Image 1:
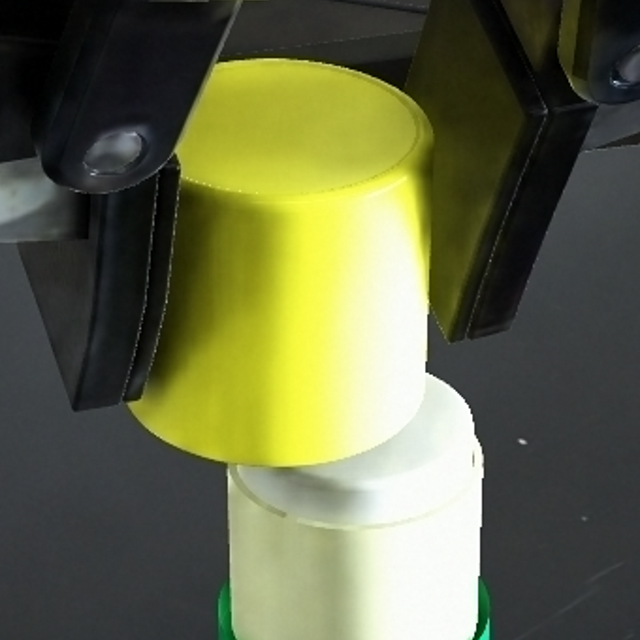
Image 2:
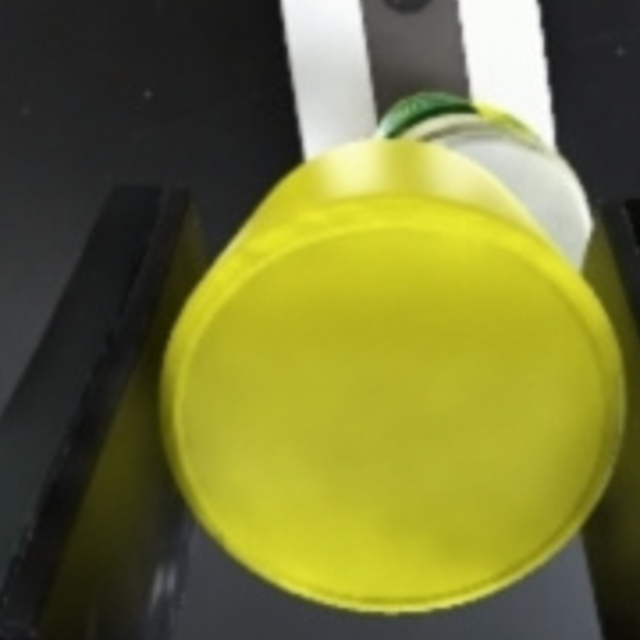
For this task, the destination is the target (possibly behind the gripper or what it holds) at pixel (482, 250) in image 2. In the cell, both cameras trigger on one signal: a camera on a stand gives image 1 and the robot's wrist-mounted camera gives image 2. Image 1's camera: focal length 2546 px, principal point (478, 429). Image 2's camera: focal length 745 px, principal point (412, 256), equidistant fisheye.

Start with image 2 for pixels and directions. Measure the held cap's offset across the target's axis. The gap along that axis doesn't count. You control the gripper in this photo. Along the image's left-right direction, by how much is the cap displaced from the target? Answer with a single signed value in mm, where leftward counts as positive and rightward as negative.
+9.9 mm

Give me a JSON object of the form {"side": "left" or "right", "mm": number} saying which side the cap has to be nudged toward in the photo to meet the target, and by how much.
{"side": "right", "mm": 9.9}

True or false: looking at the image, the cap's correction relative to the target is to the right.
True

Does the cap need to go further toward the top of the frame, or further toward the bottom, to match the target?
Further toward the top

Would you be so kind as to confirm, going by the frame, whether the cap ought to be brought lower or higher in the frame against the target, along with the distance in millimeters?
Higher, 2.4 mm

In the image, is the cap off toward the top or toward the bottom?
Bottom

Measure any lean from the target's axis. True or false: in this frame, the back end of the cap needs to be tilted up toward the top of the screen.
True

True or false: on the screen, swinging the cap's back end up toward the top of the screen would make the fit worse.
False

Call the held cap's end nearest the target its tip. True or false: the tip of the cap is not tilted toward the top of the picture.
False
